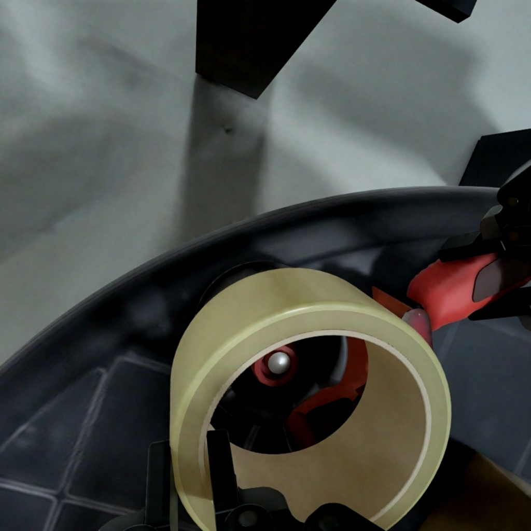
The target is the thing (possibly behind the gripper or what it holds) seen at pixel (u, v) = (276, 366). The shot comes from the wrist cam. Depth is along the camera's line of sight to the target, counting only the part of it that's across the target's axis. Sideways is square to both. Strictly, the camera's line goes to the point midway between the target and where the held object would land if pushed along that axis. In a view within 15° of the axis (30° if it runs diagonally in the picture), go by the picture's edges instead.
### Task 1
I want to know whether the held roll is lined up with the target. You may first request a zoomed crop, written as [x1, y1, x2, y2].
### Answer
[80, 210, 390, 520]
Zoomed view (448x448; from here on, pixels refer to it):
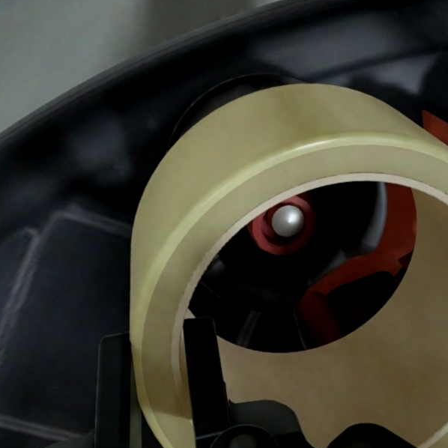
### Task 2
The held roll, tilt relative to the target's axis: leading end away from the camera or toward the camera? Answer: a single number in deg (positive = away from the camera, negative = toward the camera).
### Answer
-3
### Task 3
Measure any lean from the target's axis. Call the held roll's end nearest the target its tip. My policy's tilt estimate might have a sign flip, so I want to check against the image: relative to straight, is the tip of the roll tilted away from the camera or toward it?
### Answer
The tip is tilted toward the camera.
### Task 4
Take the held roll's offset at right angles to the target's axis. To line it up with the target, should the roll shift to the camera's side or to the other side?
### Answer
the other side
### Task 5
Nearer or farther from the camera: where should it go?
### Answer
farther
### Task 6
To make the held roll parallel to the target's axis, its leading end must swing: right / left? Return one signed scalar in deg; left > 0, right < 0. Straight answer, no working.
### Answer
-1
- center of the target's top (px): x=283, y=225
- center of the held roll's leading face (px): x=297, y=240
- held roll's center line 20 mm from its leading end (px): x=314, y=274
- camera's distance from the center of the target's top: 22.6 cm
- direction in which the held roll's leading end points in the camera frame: [-0.19, -0.23, 0.95]
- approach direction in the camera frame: [-0.16, -0.18, 0.97]
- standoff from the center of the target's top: 22.9 mm
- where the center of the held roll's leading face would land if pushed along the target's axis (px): x=283, y=211
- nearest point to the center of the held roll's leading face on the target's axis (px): x=297, y=255
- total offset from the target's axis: 4.9 mm
